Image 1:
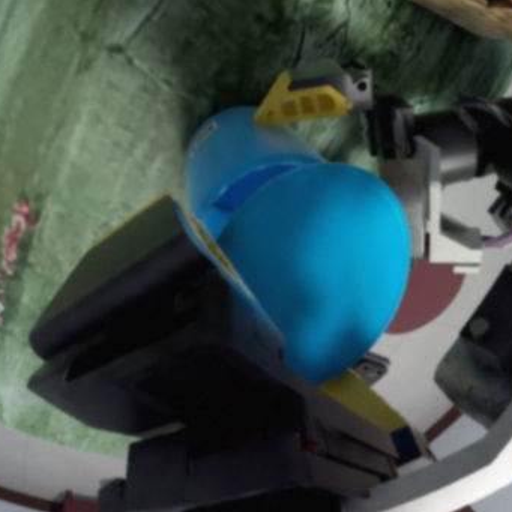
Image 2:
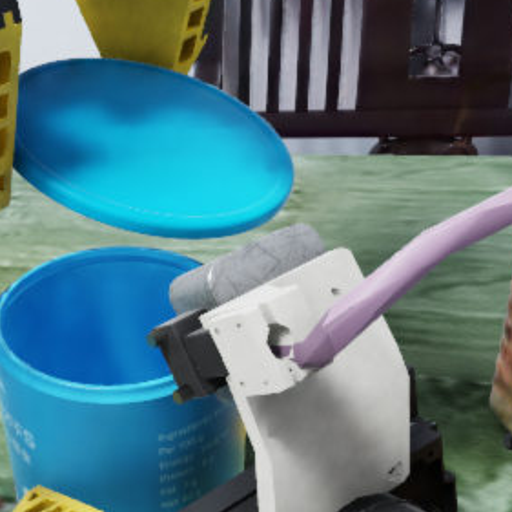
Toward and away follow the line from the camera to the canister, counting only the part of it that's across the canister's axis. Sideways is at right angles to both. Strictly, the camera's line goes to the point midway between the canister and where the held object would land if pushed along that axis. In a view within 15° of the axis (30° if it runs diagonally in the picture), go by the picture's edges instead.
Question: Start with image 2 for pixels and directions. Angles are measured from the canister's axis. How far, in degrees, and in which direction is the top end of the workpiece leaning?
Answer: 17° to the right
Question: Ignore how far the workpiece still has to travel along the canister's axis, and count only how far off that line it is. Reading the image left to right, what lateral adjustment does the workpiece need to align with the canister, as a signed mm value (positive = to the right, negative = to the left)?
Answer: -13.3 mm
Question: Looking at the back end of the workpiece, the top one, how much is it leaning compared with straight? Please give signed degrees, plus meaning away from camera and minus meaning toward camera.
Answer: -8°
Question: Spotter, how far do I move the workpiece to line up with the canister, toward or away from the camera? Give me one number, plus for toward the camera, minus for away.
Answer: +6.7 mm
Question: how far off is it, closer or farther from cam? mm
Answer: farther, 6.7 mm
